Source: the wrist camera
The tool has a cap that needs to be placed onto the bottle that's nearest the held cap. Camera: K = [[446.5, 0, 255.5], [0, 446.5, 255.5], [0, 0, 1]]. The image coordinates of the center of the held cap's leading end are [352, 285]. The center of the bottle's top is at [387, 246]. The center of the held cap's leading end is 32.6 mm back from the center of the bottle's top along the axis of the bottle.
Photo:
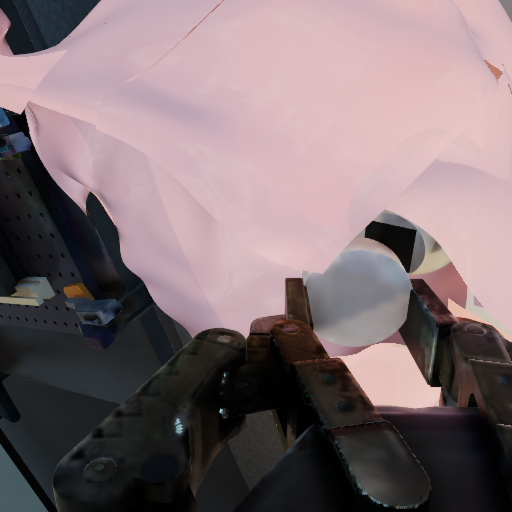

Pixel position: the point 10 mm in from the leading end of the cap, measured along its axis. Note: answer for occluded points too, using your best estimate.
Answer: [355, 297]

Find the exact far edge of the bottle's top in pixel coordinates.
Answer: [371, 271]

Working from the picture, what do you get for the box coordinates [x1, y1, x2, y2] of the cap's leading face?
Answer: [300, 237, 405, 329]

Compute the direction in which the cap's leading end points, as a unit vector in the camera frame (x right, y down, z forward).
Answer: [0.08, -0.39, 0.92]

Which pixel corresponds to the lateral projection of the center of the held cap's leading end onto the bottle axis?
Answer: [362, 285]

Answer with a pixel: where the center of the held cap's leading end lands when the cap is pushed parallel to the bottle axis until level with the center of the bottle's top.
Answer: [378, 246]

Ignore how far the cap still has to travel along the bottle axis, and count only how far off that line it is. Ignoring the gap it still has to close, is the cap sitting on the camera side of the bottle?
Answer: No

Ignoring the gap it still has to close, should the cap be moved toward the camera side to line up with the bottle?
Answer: Yes

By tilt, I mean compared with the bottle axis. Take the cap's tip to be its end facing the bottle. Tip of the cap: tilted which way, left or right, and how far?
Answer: 20.7° to the left

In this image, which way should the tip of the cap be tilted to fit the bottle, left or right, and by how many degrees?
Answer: Right, 20.7 degrees

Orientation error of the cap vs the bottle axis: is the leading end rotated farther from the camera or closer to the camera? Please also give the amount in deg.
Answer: farther, 18.7°

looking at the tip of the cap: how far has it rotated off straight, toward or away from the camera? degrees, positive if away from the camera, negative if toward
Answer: +18.7°
